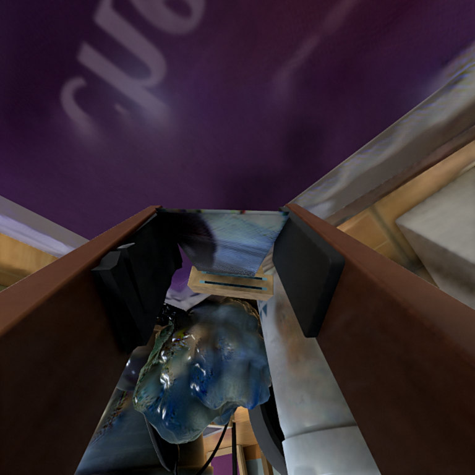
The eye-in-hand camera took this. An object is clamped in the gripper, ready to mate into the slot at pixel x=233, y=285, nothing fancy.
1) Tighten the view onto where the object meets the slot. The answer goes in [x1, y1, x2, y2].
[140, 140, 340, 340]
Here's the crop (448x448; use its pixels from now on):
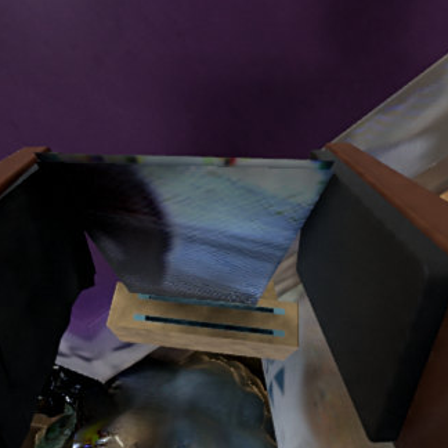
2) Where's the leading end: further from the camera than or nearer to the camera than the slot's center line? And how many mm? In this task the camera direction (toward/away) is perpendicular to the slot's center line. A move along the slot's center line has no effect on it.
8.7 mm further
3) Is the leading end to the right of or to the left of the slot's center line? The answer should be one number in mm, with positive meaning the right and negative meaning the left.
-5.5
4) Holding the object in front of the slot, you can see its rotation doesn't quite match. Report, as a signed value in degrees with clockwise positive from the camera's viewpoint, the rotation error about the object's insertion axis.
-2 degrees
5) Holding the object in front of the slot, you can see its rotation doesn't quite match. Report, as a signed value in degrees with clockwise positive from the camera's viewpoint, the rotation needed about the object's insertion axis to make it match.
+2 degrees
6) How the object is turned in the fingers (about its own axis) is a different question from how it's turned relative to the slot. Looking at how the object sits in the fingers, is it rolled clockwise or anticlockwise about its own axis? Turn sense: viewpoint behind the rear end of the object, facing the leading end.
Clockwise
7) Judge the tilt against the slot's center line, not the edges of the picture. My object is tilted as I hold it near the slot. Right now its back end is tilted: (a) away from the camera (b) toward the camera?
b
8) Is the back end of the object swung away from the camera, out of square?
No
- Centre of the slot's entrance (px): (208, 325)
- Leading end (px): (193, 298)
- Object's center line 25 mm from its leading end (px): (192, 279)
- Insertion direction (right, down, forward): [-0.04, 0.50, 0.87]
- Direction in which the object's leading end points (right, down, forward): [-0.05, 0.41, 0.91]
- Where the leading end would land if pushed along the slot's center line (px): (193, 300)
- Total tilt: 6°
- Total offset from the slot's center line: 10.3 mm
